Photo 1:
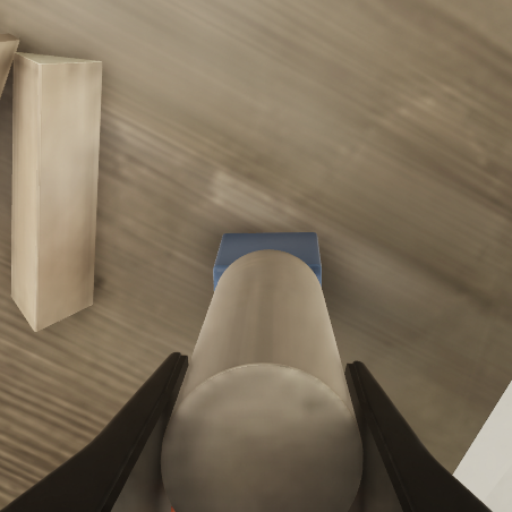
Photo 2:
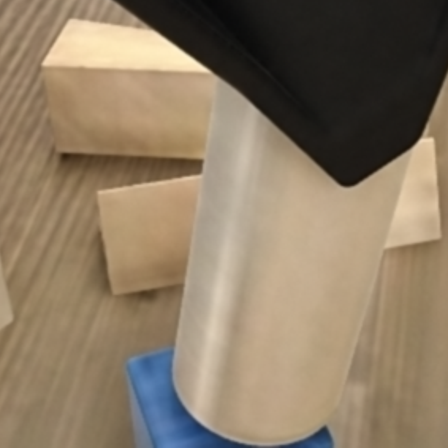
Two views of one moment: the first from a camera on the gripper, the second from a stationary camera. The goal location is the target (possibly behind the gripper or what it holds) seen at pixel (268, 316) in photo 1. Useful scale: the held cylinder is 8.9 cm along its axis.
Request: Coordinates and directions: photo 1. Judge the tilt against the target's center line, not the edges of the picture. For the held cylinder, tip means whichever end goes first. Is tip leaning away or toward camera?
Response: away

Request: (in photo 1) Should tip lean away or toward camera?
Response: toward

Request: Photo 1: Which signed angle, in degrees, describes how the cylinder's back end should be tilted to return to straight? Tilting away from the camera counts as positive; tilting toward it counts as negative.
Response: +8.9°

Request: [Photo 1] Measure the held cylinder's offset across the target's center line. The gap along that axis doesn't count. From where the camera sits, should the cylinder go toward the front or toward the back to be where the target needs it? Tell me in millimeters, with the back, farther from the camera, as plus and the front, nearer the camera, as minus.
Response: +5.5 mm

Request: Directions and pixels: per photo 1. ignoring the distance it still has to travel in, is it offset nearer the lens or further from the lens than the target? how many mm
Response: nearer the lens, 5.5 mm
